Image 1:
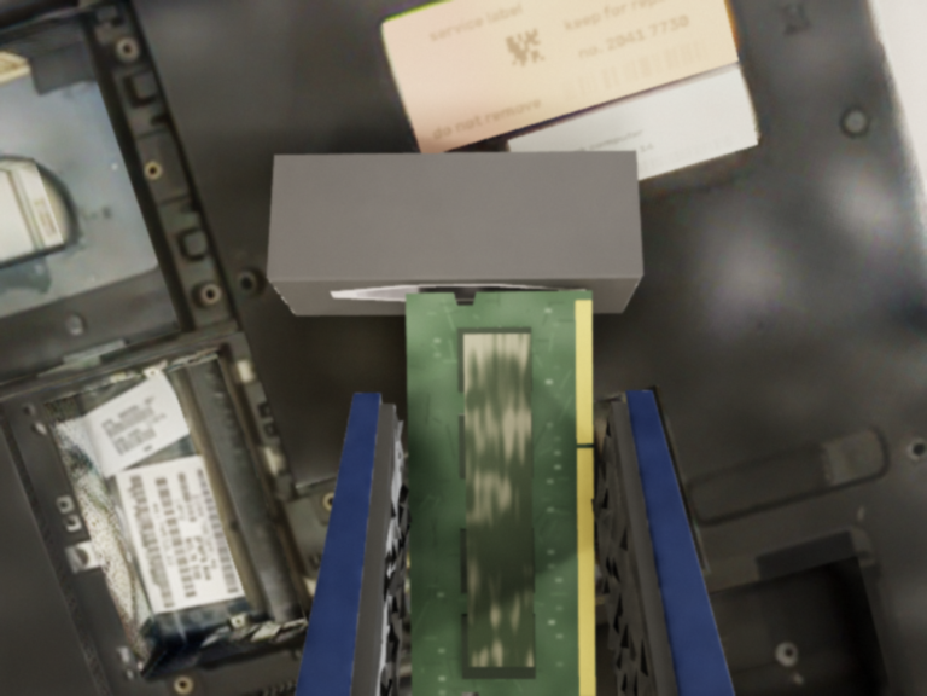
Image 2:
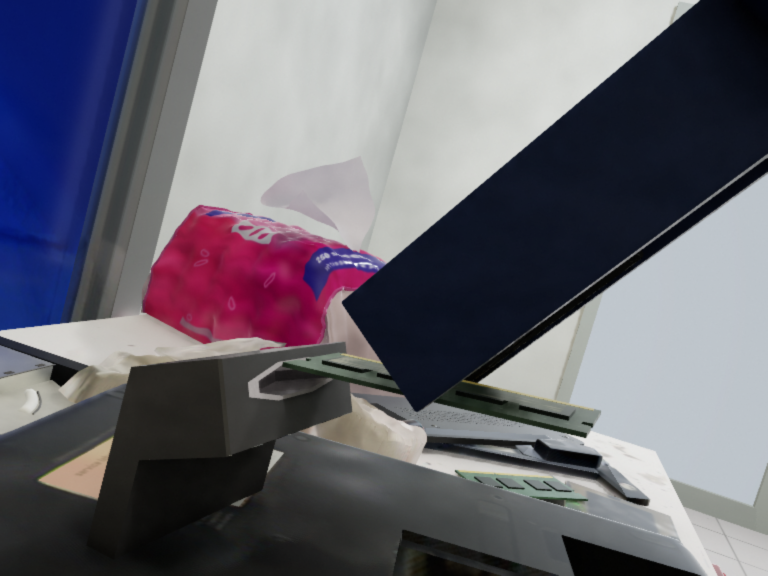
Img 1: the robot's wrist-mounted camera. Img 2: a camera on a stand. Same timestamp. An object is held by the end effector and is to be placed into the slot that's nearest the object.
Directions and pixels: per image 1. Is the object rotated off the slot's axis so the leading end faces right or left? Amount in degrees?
0°
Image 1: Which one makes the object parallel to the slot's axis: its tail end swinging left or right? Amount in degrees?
0°
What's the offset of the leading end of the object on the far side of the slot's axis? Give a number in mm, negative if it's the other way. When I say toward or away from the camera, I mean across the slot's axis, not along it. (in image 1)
-3.5
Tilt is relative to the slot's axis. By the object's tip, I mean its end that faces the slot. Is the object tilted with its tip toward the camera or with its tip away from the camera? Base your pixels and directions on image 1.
It's tilted 16° with its tip toward the camera.
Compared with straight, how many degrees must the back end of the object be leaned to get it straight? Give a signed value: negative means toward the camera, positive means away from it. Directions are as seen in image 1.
-16°
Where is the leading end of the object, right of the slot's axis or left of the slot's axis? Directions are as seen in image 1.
right
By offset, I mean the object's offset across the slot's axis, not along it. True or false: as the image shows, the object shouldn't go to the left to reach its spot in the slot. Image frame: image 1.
False
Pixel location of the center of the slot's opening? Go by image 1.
(457, 292)
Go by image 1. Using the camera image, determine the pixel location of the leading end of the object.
(498, 292)
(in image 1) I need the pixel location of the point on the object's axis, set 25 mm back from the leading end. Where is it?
(500, 451)
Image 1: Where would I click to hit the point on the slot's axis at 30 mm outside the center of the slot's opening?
(457, 481)
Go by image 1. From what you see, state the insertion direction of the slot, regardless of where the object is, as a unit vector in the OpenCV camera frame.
[0.00, -0.97, 0.25]
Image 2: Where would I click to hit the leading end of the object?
(312, 359)
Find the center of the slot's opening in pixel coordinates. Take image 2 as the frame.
(296, 377)
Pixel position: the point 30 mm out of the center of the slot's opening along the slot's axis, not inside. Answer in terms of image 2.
(421, 367)
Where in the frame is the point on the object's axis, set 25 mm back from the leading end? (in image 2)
(411, 381)
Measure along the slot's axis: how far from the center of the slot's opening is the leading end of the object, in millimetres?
1.1 mm
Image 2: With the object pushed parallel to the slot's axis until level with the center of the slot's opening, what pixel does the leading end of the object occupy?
(308, 359)
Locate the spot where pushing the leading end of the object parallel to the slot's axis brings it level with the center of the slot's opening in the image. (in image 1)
(498, 285)
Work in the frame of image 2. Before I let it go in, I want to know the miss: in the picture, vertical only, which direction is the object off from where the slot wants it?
Up
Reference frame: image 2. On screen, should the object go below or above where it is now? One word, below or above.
below
